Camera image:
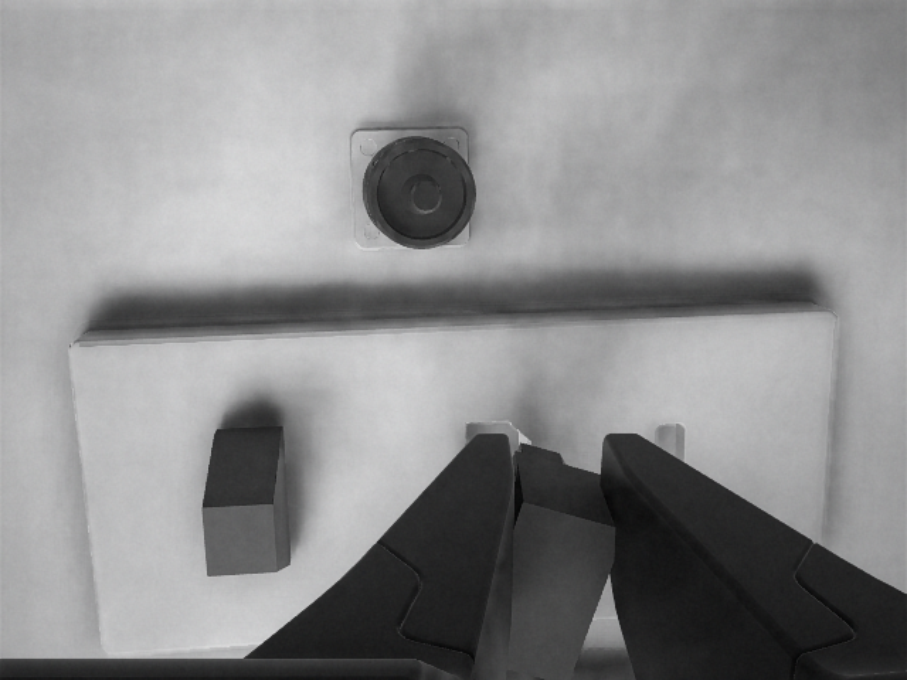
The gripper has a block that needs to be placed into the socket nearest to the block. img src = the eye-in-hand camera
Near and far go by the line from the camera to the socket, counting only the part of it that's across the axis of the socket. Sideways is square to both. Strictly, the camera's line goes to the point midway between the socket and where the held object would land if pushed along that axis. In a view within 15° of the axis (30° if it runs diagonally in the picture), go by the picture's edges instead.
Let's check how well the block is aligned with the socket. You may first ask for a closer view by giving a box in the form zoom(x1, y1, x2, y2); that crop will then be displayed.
zoom(380, 320, 700, 640)
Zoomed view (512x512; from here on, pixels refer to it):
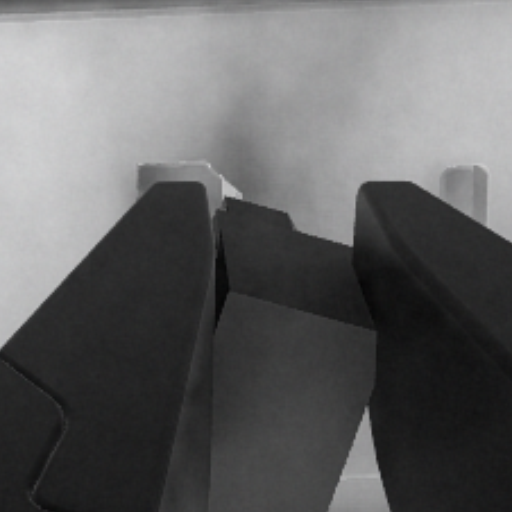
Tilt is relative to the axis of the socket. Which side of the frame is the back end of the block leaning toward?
Left
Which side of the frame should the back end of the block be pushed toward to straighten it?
Right
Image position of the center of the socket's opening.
(187, 252)
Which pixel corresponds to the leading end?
(239, 289)
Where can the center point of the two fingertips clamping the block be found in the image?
(260, 245)
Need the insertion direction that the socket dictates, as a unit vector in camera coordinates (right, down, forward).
[-0.10, -0.20, 0.97]
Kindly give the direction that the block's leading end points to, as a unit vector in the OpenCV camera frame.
[0.01, -0.24, 0.97]
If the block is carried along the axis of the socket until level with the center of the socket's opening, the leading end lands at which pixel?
(220, 250)
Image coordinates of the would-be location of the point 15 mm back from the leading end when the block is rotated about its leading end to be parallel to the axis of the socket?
(273, 360)
